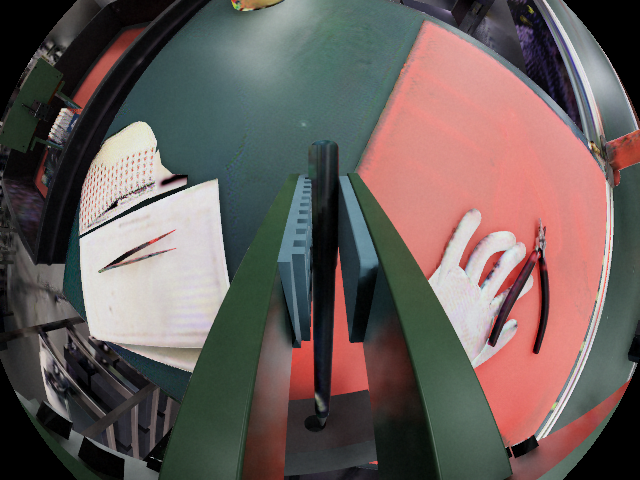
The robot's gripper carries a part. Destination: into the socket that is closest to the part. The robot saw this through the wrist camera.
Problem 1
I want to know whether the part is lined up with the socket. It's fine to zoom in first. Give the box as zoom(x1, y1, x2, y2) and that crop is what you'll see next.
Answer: zoom(280, 380, 380, 480)
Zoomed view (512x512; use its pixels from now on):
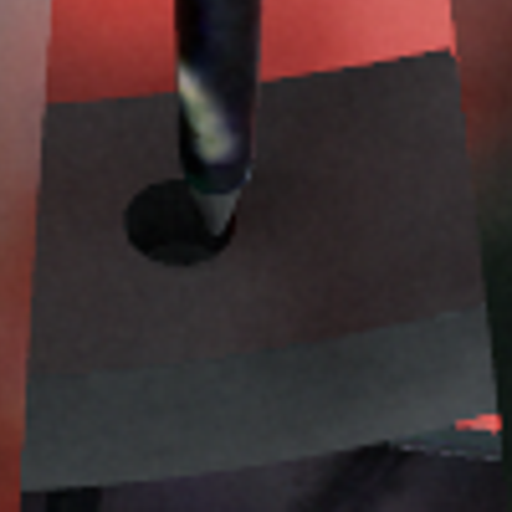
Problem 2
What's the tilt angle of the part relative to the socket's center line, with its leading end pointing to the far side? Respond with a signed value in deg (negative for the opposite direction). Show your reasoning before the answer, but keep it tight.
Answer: If it were straight, the part would be seen about 31° from end-on
It's seen about 30° from end-on
Its tail end leans 31 - 30 = 1° to the near side, so its leading end points to the far side
Final answer: 1
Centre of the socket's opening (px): (179, 221)
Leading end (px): (215, 229)
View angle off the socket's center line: 31°
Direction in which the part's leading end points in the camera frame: [0.00, 0.97, 0.26]
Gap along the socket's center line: 2.7 mm
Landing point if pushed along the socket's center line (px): (215, 240)
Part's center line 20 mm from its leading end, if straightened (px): (216, 137)
